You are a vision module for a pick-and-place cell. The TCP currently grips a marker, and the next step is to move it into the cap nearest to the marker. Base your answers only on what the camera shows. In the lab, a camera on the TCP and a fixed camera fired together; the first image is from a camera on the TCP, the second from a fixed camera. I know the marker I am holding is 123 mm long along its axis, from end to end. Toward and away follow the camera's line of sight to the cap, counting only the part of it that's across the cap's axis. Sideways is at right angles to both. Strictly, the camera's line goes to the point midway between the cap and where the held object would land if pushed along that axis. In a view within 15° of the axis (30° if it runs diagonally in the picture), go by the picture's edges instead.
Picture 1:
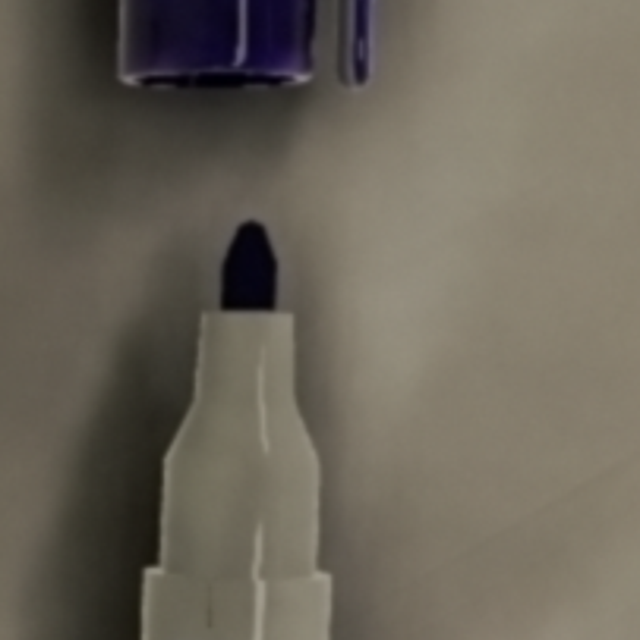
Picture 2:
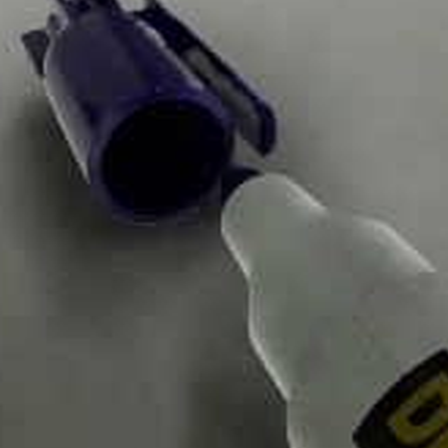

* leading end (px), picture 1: [251, 219]
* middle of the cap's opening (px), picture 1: [214, 79]
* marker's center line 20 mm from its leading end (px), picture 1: [241, 468]
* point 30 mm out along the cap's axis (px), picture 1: [201, 448]
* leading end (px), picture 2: [229, 173]
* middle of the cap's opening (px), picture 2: [164, 158]
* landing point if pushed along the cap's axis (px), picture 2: [186, 118]
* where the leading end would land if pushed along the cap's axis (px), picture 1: [257, 74]
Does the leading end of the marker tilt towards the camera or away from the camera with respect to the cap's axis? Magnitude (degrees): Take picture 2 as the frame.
3.7 degrees away
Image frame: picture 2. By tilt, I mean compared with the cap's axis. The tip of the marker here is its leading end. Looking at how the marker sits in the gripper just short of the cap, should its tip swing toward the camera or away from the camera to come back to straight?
Its tip should swing 3.7° toward the camera.
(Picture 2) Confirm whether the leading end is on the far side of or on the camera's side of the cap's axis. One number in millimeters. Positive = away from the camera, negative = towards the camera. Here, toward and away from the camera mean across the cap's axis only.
-2.3
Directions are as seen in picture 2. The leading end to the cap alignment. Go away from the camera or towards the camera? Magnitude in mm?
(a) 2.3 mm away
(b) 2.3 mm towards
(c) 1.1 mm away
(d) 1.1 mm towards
a
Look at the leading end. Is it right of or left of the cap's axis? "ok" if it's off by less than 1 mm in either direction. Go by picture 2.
right
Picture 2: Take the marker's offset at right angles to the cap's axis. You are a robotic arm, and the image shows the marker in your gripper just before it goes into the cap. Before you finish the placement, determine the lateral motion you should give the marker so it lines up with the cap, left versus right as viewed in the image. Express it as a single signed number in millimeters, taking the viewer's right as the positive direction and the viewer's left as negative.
-4.0 mm
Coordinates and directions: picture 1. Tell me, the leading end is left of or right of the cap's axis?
right
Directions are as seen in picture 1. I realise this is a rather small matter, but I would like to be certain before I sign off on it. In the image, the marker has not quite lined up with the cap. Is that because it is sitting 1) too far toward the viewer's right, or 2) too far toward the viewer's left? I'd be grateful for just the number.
1
